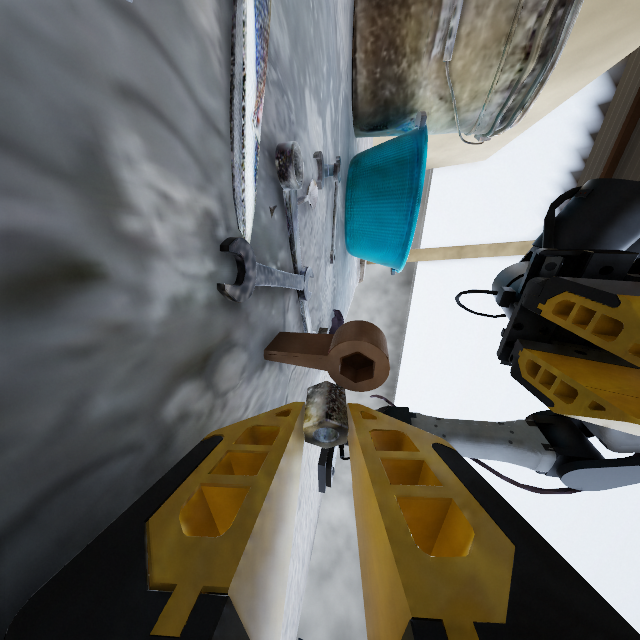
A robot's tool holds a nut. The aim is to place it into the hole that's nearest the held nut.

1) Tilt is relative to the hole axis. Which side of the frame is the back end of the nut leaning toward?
Right

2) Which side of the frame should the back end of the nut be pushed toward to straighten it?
Left

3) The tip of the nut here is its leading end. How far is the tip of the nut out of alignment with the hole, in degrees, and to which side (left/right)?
11.2 degrees, left

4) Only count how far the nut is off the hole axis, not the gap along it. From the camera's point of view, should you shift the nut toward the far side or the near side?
The near side

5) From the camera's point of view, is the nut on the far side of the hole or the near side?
The far side

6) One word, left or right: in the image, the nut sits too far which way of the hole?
left

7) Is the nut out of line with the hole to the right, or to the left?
left

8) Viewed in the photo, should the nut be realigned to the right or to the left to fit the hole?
Right

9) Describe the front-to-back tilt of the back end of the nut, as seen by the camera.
Leaning away from the camera

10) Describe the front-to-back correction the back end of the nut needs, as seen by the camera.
Leaning toward the camera

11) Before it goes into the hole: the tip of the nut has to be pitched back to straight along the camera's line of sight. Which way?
Away from the lens
